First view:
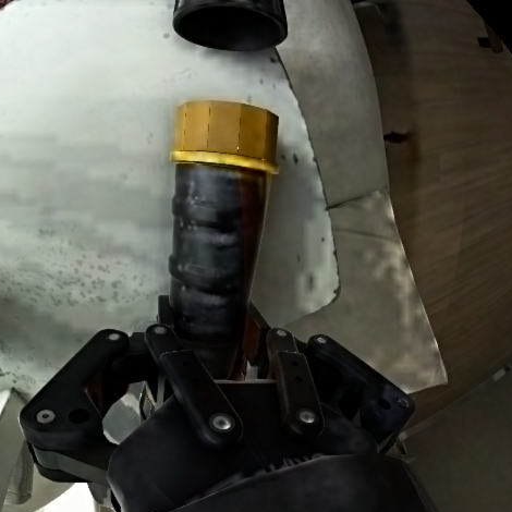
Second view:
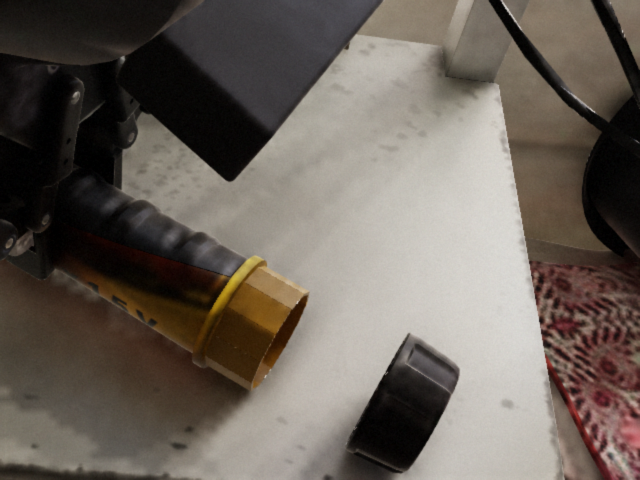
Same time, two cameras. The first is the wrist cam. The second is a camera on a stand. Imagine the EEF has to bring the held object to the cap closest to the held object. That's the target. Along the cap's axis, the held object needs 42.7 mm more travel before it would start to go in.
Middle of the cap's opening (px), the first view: [230, 30]
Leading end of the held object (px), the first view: [228, 112]
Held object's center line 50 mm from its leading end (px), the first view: [219, 216]
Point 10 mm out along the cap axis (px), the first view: [229, 48]
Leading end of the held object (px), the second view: [280, 341]
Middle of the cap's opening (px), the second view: [376, 389]
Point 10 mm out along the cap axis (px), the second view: [354, 376]
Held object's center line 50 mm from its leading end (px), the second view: [176, 280]
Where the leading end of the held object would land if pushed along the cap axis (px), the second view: [373, 394]
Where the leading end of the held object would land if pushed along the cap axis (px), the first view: [230, 33]

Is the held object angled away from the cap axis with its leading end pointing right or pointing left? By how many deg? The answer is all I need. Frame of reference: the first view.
Right, 1 degree

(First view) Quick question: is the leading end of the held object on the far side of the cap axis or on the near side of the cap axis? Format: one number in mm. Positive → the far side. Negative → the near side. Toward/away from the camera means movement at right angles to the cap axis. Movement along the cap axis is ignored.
+3.2

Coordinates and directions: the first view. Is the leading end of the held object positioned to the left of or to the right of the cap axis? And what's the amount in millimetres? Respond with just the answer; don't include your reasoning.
Right, 0.4 mm

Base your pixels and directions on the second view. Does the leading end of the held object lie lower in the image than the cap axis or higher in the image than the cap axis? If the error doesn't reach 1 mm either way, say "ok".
Lower

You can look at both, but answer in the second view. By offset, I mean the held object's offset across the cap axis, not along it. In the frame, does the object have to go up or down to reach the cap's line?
It has to go up in the frame.
